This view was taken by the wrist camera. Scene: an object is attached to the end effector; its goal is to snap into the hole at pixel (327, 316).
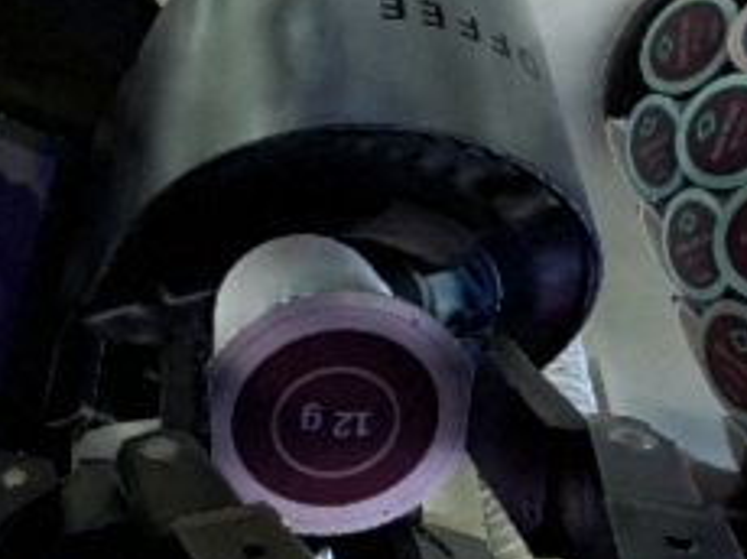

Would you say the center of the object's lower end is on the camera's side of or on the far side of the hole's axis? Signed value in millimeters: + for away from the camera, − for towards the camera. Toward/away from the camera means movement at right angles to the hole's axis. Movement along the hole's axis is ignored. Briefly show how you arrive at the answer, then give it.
Leading end at (297, 310), hole at (327, 316)
Gap along the axis ≈ 18.3 mm
Pushed straight in, it lands at (297, 248)
Its miss has a component of 68.6 px towards the camera
Scale that way ≈ 2.56 px/mm
Offset = 68.6 / 2.56 = 26.8 mm
Answer: -26.8
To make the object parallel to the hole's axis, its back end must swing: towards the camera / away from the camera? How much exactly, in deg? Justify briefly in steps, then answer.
If it were straight, the object would be seen about 53° from end-on
It's seen about 28° from end-on
Its back end leans 53 - 28 = 25° towards the camera, so its leading end points away from the camera
Answer: away, 25°
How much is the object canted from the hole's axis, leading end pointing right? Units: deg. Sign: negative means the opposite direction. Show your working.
Leading end at (297, 310)
30 mm back along its center line: (321, 379)
If it were straight, that would be at (297, 429)
The difference has a component of 25.0 px right
At about 5.14 px/mm, that's 25.0 / 5.14 = 4.9 mm
Its back end leans asin(4.9 / 30) = 9° that way, so its leading end points left
Answer: -9
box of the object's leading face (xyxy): [215, 233, 379, 381]
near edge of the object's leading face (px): (289, 234)
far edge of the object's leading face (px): (305, 381)
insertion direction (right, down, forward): [0.09, -0.75, 0.66]
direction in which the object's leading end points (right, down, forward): [-0.02, -0.38, 0.93]
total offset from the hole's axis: 27.7 mm
